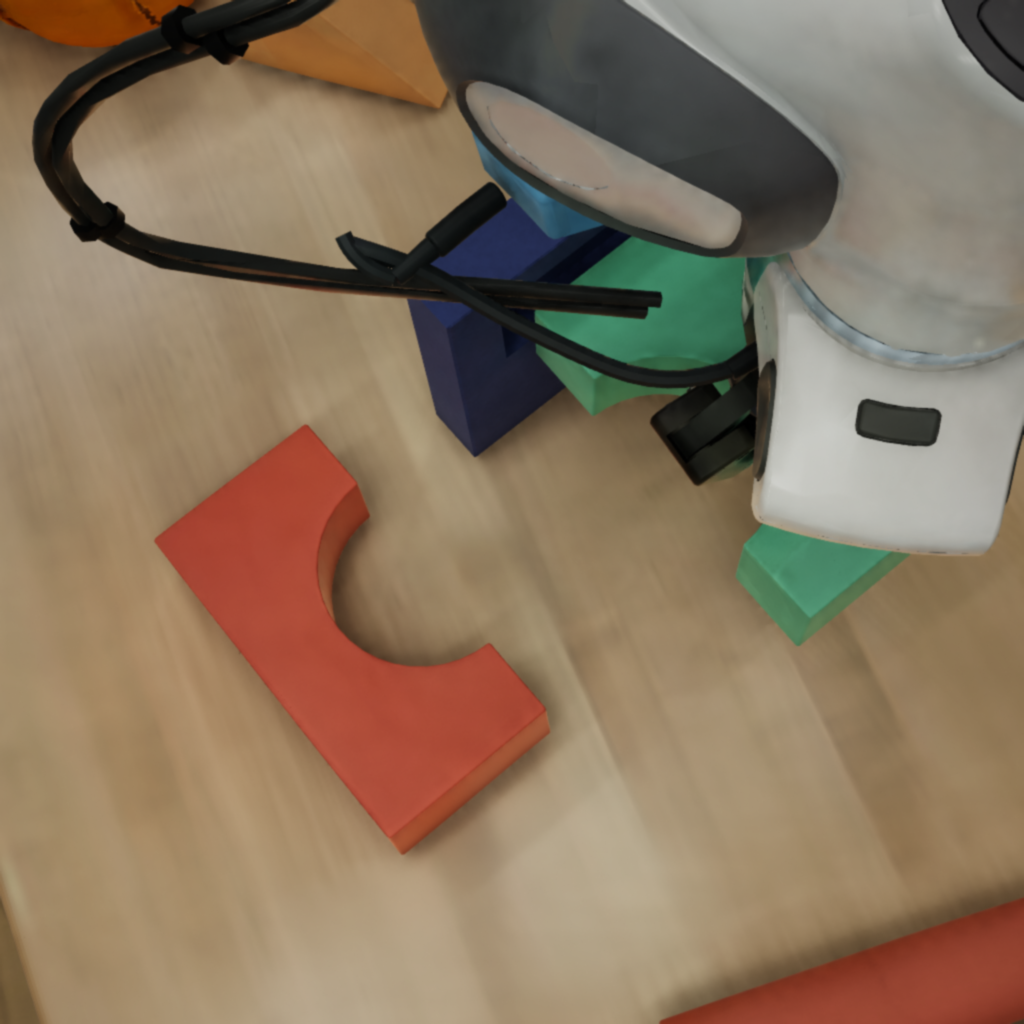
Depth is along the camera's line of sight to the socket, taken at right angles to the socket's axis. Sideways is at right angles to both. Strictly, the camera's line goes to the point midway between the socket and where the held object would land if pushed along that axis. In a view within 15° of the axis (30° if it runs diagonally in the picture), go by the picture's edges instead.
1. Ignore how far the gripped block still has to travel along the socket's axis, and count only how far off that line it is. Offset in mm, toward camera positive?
-14.4 mm

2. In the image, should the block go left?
Yes

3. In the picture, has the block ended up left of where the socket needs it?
No

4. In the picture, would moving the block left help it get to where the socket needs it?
Yes

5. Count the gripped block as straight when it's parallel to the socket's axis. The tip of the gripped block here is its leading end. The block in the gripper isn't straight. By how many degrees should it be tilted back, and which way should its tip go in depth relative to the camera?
2°, tip away from the camera

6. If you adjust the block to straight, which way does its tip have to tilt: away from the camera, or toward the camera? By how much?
Away from the camera, 2 degrees
